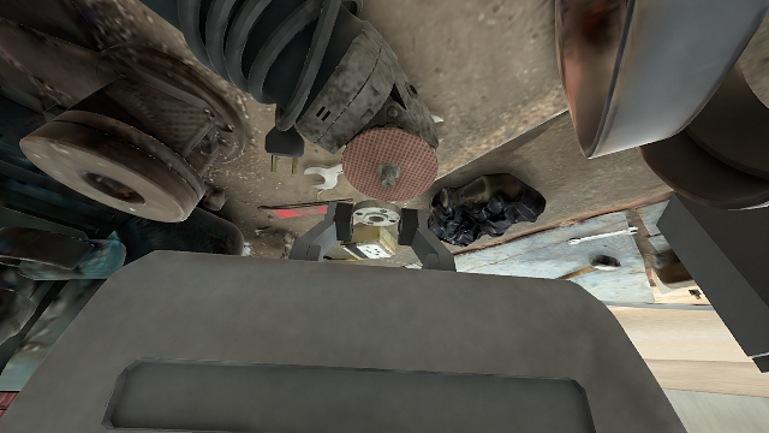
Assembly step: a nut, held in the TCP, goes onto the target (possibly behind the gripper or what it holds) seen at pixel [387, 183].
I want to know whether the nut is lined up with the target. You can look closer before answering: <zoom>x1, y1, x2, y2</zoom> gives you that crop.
<zoom>320, 150, 450, 280</zoom>
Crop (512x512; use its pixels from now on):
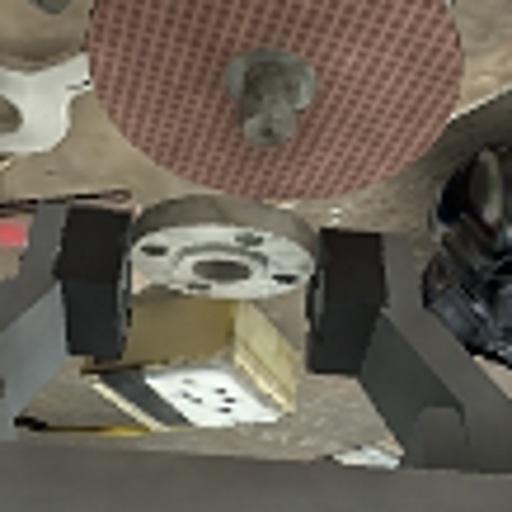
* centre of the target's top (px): [265, 131]
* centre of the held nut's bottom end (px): [224, 236]
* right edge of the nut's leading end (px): [315, 244]
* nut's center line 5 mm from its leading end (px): [222, 265]
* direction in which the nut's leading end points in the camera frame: [0.06, -0.92, 0.39]
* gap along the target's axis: 14.8 mm
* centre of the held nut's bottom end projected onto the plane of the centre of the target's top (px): [234, 167]
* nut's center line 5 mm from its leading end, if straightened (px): [220, 262]
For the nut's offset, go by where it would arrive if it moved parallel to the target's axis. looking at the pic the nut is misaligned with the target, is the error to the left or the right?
to the left
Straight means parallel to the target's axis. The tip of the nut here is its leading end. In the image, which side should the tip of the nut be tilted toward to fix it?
Right
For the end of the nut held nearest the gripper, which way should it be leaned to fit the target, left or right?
left
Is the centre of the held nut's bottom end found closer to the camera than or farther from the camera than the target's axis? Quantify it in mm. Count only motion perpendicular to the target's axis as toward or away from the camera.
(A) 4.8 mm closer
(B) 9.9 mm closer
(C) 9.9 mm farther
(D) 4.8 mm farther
C
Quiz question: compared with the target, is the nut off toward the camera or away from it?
Away from it
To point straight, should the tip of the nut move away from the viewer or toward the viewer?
away
